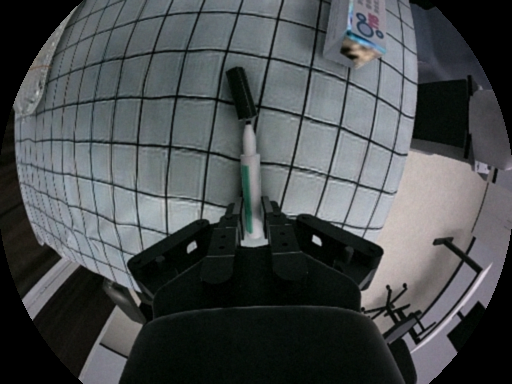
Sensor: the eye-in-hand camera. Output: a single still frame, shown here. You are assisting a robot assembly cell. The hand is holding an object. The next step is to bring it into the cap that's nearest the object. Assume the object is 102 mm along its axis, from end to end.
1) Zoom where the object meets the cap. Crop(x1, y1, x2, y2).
crop(200, 80, 300, 180)
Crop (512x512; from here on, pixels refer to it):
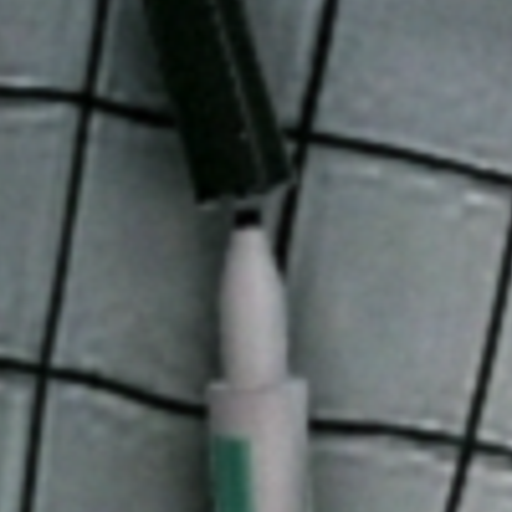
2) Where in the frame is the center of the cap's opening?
(246,195)
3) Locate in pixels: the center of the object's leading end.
(246,208)
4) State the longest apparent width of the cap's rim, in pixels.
68
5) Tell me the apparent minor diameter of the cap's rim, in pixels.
5
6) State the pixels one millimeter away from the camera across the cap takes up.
0.5
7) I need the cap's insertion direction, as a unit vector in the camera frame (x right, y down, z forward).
[-0.25, -0.91, -0.32]
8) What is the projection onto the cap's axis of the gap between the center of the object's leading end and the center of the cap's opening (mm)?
2.0
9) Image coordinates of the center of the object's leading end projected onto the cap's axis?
(249,207)
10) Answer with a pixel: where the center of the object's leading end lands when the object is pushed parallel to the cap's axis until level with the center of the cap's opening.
(243,196)
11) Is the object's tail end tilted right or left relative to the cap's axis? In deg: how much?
12° left
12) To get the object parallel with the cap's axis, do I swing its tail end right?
Yes
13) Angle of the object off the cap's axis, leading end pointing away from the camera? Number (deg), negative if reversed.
-1
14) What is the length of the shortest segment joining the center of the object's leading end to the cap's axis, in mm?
0.6
